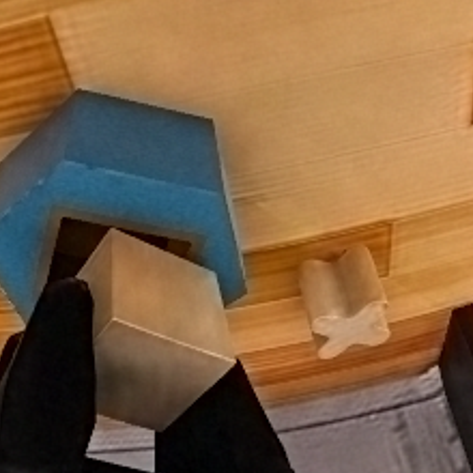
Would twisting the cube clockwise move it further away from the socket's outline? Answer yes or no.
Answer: Yes
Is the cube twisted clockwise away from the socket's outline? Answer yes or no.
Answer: Yes
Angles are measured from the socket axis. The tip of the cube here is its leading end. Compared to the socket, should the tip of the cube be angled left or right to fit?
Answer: Right.
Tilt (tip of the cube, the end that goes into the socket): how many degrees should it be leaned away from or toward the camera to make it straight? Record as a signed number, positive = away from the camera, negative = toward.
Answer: -8°
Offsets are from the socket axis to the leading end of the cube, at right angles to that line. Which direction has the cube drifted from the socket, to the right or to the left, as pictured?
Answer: It has drifted to the right.
